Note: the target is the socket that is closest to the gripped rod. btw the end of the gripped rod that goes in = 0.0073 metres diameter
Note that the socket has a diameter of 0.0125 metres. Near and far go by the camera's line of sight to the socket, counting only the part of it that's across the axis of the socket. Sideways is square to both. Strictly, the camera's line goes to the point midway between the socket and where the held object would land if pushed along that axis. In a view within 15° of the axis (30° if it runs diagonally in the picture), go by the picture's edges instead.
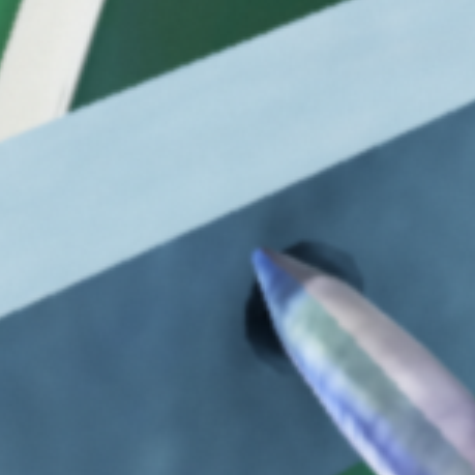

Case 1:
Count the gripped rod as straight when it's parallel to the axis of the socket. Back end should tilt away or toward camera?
away
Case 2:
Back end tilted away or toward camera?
toward
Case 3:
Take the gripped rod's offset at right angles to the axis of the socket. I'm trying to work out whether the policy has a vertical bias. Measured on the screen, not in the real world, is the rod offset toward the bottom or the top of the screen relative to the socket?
Top
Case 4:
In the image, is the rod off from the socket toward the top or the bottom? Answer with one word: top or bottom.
top
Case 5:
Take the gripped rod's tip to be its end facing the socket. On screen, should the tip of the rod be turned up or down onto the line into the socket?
down
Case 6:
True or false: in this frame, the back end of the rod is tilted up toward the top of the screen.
False
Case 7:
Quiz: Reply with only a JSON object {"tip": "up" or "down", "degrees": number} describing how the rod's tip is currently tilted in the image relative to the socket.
{"tip": "up", "degrees": 10}
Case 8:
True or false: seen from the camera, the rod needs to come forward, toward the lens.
False
